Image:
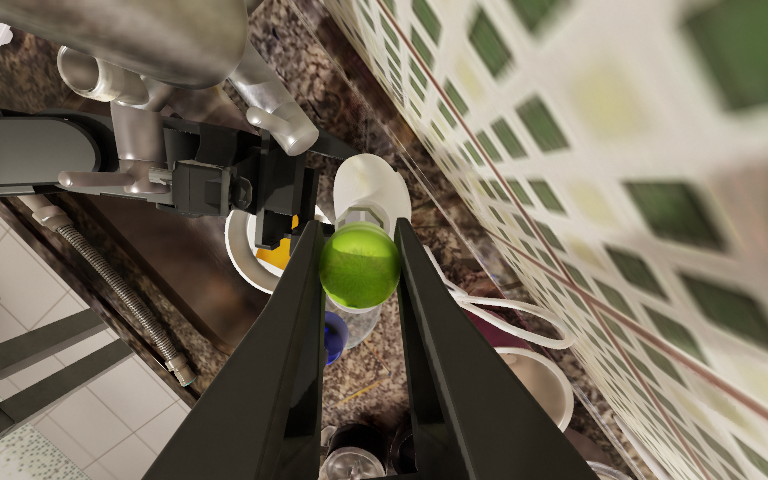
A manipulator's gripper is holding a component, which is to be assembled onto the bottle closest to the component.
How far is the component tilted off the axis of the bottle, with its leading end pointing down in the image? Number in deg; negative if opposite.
4
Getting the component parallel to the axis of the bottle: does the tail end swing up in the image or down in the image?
Down
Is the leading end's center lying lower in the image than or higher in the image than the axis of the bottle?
Lower
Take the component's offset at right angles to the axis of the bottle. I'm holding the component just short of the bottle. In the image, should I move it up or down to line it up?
up
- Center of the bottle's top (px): (358, 231)
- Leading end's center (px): (360, 254)
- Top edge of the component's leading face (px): (359, 220)
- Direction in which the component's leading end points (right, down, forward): [-0.09, -0.15, 0.98]
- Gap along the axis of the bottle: 4.8 mm
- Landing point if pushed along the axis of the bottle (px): (362, 251)
